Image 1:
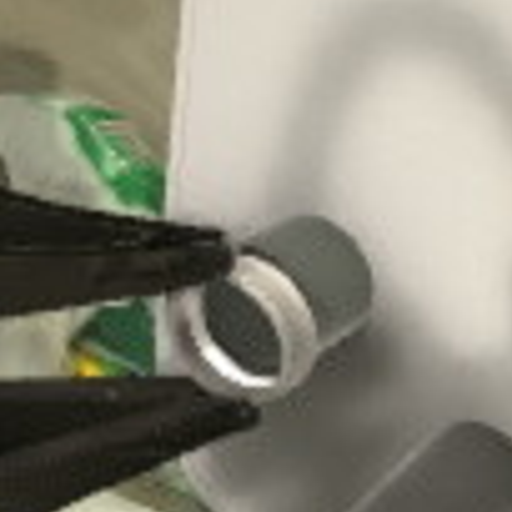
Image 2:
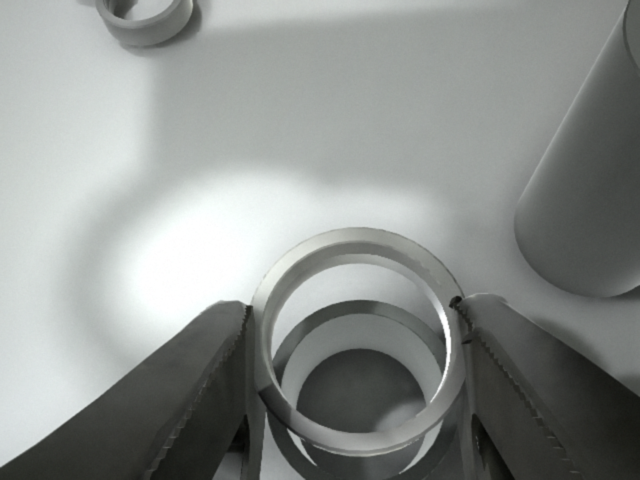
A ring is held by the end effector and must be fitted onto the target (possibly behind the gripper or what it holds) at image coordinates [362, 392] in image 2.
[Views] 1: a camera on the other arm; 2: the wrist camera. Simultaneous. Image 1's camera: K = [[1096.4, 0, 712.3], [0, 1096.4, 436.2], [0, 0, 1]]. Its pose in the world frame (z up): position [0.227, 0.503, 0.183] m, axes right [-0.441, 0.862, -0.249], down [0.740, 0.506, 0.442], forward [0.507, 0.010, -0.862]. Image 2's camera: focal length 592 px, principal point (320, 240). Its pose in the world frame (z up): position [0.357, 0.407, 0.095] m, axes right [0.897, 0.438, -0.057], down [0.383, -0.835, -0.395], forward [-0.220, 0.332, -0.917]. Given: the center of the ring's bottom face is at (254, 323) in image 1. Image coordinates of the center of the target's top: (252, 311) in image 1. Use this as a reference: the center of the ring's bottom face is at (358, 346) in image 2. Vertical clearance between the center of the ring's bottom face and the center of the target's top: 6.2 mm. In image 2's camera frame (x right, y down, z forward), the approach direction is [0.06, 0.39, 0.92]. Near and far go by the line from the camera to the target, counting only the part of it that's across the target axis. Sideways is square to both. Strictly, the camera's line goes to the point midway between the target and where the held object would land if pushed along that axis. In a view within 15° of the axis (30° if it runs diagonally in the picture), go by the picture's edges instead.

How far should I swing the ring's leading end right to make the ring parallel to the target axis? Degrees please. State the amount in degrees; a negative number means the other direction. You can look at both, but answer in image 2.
-1
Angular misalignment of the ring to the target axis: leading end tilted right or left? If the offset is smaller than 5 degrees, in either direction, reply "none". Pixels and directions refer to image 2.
none
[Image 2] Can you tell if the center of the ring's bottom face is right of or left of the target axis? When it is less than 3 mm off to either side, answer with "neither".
neither
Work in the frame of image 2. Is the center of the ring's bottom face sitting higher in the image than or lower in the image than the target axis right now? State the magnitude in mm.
4.8 mm higher
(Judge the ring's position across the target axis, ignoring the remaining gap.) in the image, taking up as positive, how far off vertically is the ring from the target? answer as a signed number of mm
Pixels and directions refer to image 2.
+4.8 mm
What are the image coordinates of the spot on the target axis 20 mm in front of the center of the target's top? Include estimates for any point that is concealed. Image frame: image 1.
(182, 351)
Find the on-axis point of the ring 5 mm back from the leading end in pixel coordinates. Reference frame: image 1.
(237, 333)
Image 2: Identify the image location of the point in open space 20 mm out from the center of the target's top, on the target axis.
(364, 361)
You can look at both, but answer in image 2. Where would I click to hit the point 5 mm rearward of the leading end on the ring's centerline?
(357, 337)
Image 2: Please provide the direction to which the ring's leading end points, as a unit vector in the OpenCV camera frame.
[0.07, 0.37, 0.92]
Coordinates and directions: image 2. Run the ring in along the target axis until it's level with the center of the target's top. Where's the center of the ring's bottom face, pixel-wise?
(358, 356)
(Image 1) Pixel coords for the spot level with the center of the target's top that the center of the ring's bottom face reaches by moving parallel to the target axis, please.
(275, 311)
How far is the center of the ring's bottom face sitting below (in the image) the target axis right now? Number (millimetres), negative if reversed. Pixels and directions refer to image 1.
2.1
